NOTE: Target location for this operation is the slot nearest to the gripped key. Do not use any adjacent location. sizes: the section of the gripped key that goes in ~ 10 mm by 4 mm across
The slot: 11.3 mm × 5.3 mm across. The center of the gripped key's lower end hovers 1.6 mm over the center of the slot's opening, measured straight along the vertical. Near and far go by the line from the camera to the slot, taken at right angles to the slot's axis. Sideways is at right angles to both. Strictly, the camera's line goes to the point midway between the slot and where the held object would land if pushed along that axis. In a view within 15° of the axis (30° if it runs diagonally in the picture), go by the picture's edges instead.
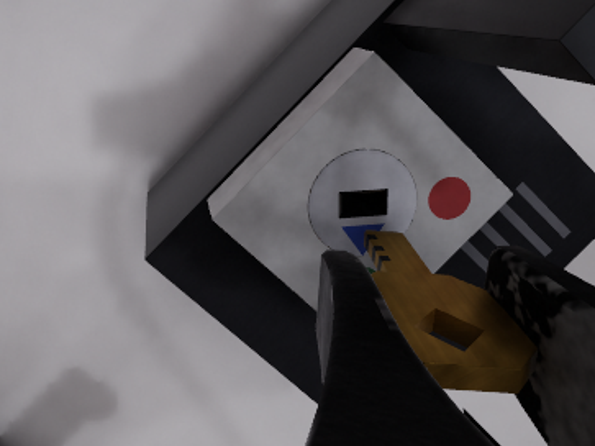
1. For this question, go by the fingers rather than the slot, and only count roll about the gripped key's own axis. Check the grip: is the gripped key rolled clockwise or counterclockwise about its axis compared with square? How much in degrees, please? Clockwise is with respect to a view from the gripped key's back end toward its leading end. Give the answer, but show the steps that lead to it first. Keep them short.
Across its leading end, its midline runs from (362, 233) to (397, 235)
Square in the fingers, that would run from (362, 233) to (397, 234)
So it's rolled about 2° clockwise
Final answer: 2° clockwise
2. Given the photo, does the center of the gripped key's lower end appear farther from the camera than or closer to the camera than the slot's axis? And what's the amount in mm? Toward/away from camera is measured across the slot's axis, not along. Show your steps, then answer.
Leading end at (380, 234), slot at (363, 203)
Gap along the axis ≈ 1.6 mm
Pushed straight in, it lands at (377, 231)
Its miss has a component of 30.0 px farther from the camera
Scale that way ≈ 3.45 px/mm
Offset = 30.0 / 3.45 = 8.7 mm
Final answer: 8.7 mm farther
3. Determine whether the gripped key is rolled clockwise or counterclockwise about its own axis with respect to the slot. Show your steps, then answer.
Across its leading end, its midline runs from (362, 233) to (397, 235)
Matched to the slot, that would run from (362, 234) to (397, 233)
So it's rolled about 5° clockwise
Final answer: Clockwise
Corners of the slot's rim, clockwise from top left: (341, 194), (385, 191), (385, 212), (341, 216)
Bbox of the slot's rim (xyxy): [341, 191, 385, 216]
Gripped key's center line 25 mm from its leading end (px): (412, 285)
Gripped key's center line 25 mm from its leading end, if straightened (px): (426, 282)
